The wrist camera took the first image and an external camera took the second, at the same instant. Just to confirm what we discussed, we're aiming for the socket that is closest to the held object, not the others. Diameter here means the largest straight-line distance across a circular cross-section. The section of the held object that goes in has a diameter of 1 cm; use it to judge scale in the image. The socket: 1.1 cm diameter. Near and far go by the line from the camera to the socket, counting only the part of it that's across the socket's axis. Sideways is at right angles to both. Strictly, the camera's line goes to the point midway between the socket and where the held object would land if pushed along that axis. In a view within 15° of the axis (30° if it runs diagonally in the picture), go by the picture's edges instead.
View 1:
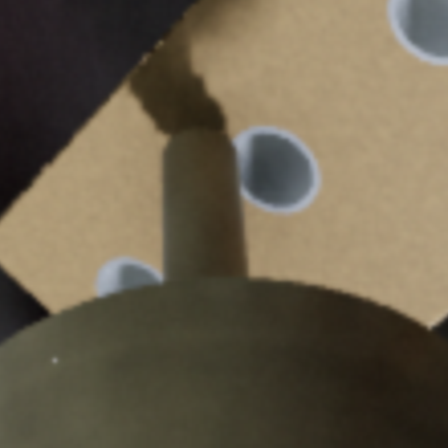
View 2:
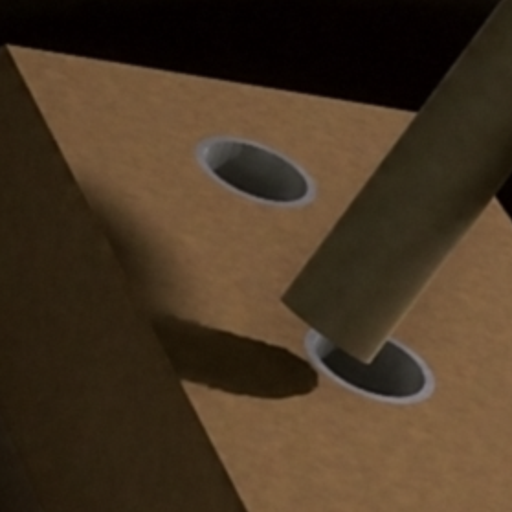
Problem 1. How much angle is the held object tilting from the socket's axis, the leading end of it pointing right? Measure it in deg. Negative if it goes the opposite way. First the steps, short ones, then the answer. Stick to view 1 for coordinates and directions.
Leading end at x=199, y=159
30 mm back along its center line: x=208, y=319
If it were straight, that would be at x=94, y=287
The difference has a component of 109.6 px right
At about 8.9 px/mm, that's 109.6 / 8.9 = 12.3 mm
Its tail end leans asin(12.3 / 30) = 24° that way, so its leading end points left
Answer: -24
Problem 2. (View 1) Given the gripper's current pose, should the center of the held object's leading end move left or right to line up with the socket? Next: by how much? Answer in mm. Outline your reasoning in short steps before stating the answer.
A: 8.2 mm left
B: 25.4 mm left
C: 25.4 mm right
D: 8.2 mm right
Leading end at x=199, y=159, socket at x=273, y=170
Gap along the axis ≈ 4.8 mm
Pushed straight in, it lands at x=214, y=142
Its miss has a component of 63.4 px left
Scale that way ≈ 7.69 px/mm
Offset = 63.4 / 7.69 = 8.2 mm
Answer: D
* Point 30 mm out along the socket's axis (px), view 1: x=178, y=298
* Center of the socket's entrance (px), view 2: x=370, y=362
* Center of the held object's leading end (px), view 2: x=324, y=330
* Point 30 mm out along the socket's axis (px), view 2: x=489, y=90
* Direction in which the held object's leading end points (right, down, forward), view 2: [-0.60, 0.80, 0.03]
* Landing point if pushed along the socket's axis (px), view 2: x=306, y=374
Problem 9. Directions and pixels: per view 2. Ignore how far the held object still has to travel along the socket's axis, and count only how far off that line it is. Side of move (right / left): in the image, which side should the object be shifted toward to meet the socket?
Right
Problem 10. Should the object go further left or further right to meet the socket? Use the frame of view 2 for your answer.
right
